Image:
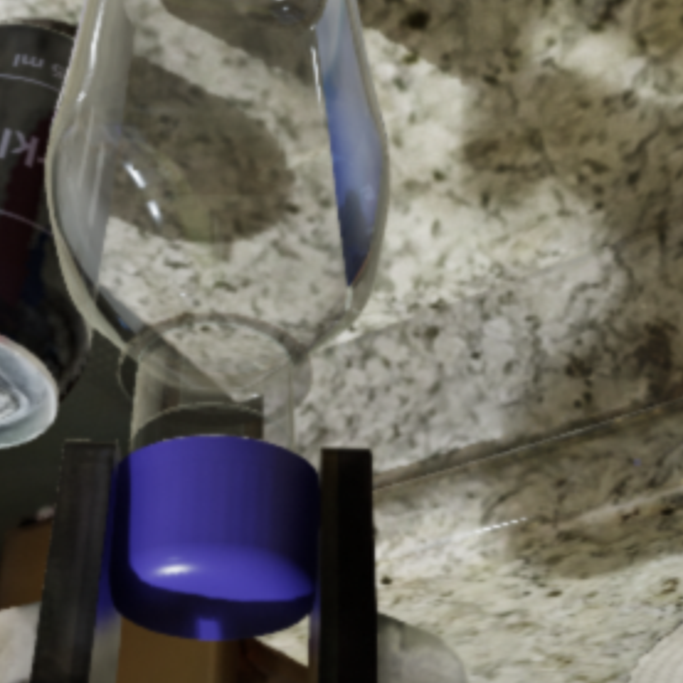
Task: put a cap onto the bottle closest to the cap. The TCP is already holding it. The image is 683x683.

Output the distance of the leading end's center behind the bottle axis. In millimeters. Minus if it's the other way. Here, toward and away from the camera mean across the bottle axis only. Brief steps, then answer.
Leading end at (215, 486), bottle at (212, 453)
Gap along the axis ≈ 6.6 mm
Pushed straight on, it lands at (217, 448)
Its miss has a component of 5.6 px toward the viewer
Scale that way ≈ 3.35 px/mm
Offset = 5.6 / 3.35 = 1.7 mm
=> -1.7
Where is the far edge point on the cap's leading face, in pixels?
(213, 530)
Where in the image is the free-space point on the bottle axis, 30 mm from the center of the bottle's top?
(204, 640)
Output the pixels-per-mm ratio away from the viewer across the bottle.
3.3
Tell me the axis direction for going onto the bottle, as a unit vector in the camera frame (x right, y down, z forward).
[0.07, -0.83, 0.56]
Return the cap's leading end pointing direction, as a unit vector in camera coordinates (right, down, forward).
[0.06, -0.84, 0.55]
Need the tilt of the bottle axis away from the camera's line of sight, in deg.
60°
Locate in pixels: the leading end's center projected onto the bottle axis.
(211, 491)
